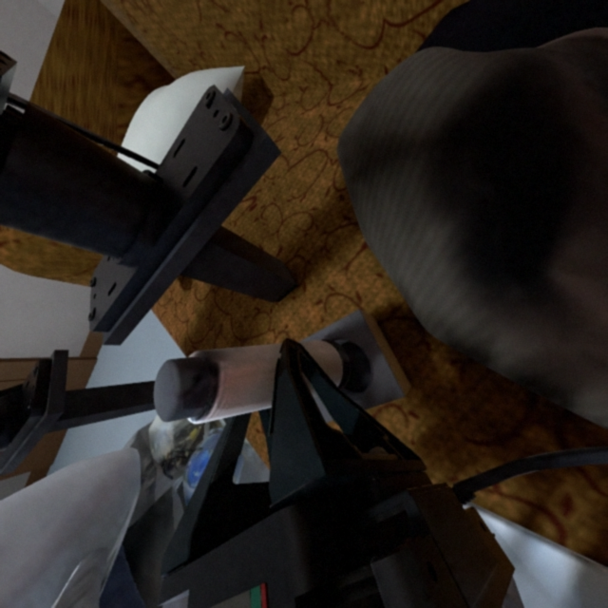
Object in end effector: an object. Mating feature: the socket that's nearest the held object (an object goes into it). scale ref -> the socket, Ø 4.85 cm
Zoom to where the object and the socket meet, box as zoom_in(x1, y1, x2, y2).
zoom_in(110, 230, 390, 510)
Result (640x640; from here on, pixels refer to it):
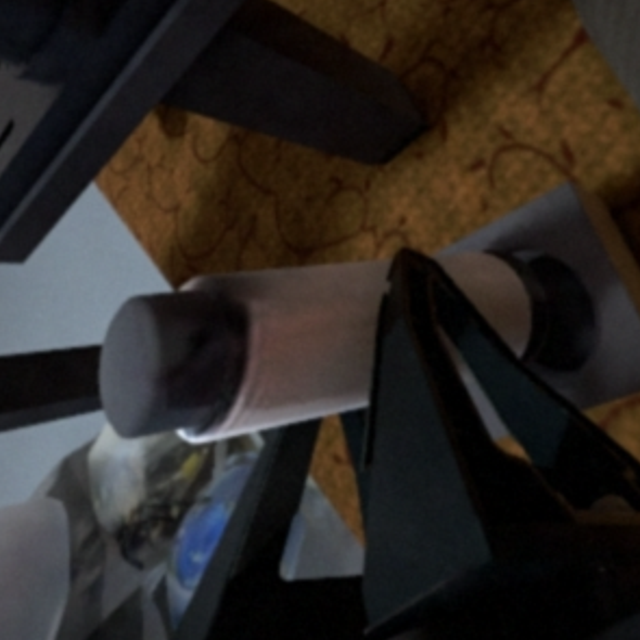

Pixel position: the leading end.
(491, 311)

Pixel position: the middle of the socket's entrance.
(528, 317)

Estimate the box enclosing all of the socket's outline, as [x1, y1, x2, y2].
[470, 251, 595, 387]

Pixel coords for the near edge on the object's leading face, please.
(547, 300)

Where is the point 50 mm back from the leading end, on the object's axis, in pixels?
(409, 324)

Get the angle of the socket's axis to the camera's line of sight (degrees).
22 deg

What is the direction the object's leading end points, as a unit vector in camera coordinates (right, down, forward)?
[0.57, 0.16, 0.80]

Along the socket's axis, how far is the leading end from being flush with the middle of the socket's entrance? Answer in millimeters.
2 mm

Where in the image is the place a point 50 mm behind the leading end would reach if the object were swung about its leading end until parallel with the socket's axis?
(418, 322)

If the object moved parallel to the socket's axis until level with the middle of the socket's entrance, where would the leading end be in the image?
(493, 310)

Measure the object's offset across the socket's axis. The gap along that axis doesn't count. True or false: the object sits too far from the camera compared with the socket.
True

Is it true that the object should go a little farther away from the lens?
No

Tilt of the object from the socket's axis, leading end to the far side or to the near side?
near side

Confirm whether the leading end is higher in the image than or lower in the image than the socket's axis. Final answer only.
higher

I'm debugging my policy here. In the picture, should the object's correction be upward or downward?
Downward

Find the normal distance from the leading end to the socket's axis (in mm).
14 mm
